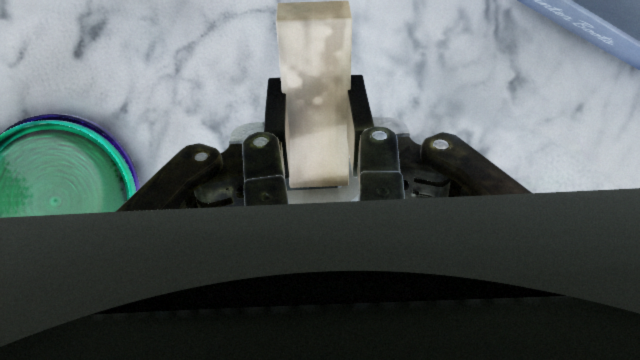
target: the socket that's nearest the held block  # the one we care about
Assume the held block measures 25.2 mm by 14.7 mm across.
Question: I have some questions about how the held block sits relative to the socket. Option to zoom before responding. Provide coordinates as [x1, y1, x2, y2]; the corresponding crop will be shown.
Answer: [170, 0, 470, 300]
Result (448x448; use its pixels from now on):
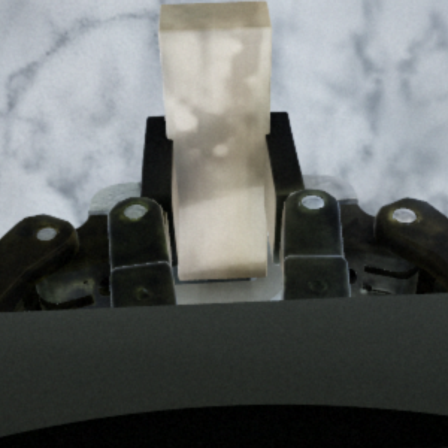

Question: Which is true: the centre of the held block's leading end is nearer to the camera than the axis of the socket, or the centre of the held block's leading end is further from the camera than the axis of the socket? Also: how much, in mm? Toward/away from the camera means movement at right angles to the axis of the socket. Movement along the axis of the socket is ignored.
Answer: 0.4 mm nearer

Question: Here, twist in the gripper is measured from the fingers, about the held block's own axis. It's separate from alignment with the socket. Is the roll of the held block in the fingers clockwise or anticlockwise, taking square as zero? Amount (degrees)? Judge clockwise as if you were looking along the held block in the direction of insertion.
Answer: 0.6° clockwise

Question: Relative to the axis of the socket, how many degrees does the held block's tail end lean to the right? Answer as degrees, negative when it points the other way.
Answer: -0.1

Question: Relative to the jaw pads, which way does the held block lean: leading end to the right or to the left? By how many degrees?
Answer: 0.1° left

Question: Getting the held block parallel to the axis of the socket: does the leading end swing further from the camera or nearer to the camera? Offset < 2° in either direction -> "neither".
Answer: Nearer

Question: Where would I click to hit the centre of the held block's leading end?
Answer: (222, 262)

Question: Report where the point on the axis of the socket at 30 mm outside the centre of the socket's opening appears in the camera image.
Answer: (204, 177)

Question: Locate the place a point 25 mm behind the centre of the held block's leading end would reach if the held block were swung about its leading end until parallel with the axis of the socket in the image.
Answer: (219, 189)

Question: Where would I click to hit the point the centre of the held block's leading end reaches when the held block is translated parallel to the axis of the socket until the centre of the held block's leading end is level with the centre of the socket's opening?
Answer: (222, 266)
